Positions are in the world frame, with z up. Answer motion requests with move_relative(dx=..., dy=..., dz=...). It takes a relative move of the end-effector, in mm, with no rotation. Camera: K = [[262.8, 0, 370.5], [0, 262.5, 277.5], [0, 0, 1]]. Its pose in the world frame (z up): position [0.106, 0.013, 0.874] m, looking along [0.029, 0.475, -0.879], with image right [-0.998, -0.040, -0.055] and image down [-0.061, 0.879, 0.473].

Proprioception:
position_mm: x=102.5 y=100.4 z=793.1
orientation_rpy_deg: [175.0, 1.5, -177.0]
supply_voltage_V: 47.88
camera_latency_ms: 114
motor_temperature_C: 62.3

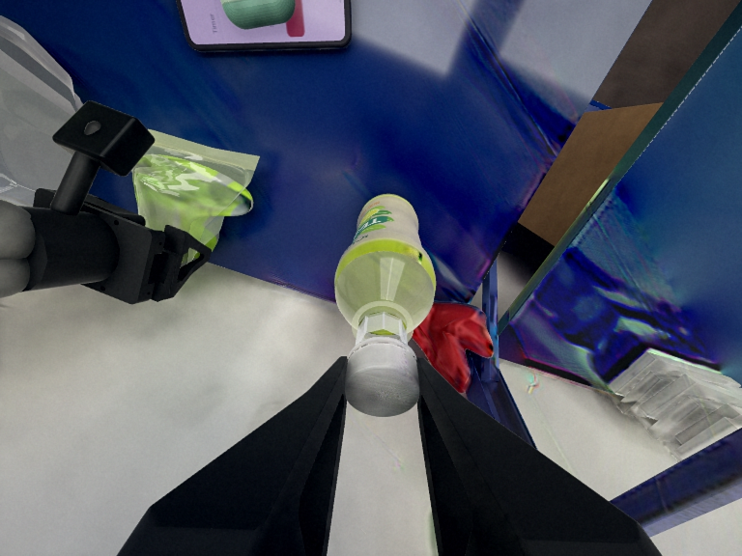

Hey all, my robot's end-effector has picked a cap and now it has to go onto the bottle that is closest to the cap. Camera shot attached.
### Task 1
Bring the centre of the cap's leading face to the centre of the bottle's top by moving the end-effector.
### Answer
move_relative(dx=0.4, dy=-1.8, dz=-8.1)
